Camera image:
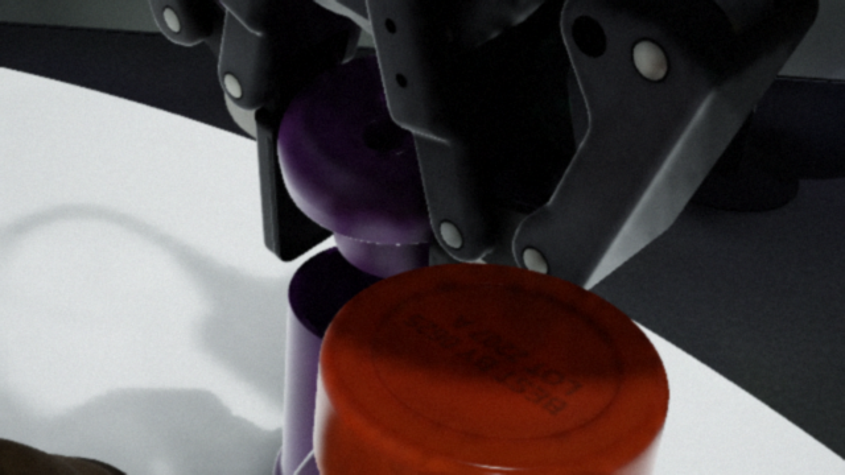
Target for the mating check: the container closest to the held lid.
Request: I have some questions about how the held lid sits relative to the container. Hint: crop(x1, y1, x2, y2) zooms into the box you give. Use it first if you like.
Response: crop(160, 70, 540, 450)
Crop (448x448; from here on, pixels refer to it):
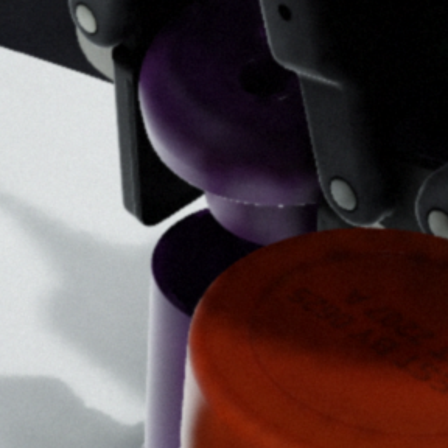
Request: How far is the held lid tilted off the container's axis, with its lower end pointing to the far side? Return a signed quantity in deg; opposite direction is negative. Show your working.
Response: If it were straight, the held lid would be seen about 58° from end-on
It's seen about 45° from end-on
Its top leans 58 - 45 = 13° to the near side, so its lower end points to the far side
So: 13
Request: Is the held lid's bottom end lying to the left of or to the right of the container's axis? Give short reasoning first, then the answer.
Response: Lower end at (290, 184), container at (273, 265)
Gap along the axis ≈ 16.1 mm
Pushed straight in, it lands at (282, 262)
Its miss has a component of 8.7 px right
Scale that way ≈ 5.72 px/mm
Offset = 8.7 / 5.72 = 1.5 mm
So: Right
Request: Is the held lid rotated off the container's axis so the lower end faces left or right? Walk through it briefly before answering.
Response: Lower end at (290, 184)
20 mm back along its center line: (285, 95)
If it were straight, that would be at (299, 80)
The difference has a component of 13.1 px left
At about 6.21 px/mm, that's 13.1 / 6.21 = 2.1 mm
Its top leans asin(2.1 / 20) = 6° that way, so its lower end points right
So: Right
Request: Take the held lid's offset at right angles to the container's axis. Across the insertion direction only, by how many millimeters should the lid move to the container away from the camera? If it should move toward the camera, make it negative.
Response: -1.1 mm
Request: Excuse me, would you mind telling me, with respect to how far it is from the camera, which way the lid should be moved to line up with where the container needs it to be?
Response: Nearer the camera
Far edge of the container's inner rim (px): (279, 204)
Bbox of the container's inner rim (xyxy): [159, 203, 385, 335]
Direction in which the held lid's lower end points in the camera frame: [0.03, 0.70, 0.71]
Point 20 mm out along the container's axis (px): (282, 167)
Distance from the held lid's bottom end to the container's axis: 1.9 mm
